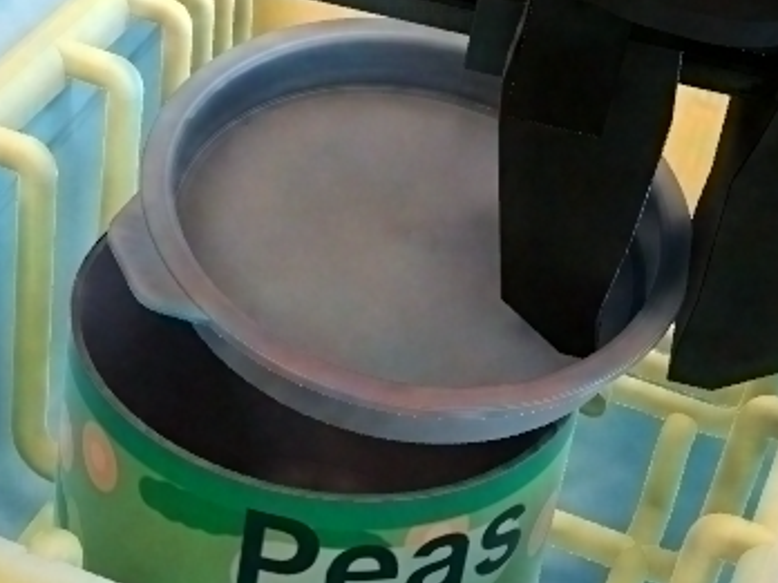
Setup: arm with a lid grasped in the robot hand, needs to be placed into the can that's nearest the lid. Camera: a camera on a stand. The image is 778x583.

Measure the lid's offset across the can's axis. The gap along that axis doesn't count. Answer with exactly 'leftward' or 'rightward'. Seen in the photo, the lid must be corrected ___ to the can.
leftward
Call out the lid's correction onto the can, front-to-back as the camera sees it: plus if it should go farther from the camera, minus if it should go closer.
-1.7 mm
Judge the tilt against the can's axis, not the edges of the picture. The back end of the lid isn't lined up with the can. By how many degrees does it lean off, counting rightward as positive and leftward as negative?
+2°
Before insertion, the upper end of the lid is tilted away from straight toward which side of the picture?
Right
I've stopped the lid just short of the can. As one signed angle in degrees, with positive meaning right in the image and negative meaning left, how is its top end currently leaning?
2°
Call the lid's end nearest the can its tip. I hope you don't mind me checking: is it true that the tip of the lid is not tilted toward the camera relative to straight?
Yes
